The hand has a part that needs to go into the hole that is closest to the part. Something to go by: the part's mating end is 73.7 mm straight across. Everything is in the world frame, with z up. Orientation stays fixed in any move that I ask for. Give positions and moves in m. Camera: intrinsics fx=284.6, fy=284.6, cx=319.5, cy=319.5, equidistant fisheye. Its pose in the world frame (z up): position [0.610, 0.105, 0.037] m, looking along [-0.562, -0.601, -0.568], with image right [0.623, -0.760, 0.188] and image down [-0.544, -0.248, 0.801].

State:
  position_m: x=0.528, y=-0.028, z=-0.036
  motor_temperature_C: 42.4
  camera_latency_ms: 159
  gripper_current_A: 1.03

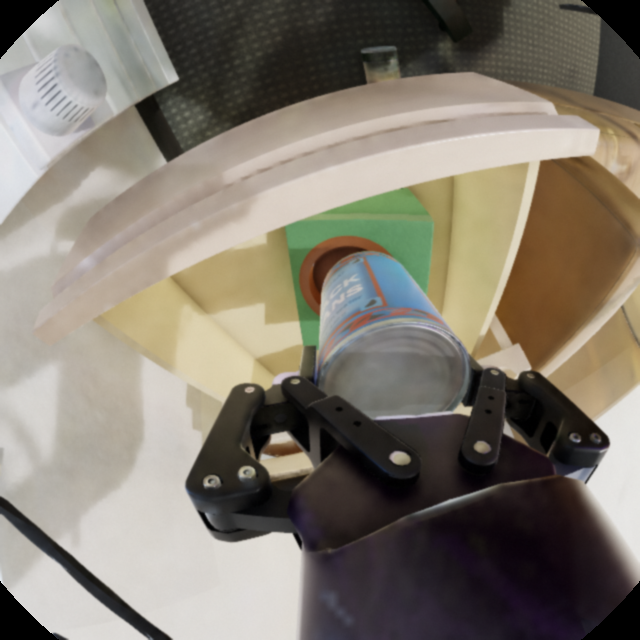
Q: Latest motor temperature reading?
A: 42.4 C

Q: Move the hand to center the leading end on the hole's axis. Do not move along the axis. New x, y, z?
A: x=0.513, y=-0.020, z=-0.040

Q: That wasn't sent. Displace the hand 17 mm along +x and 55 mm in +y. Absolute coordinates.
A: x=0.545, y=0.027, z=-0.036
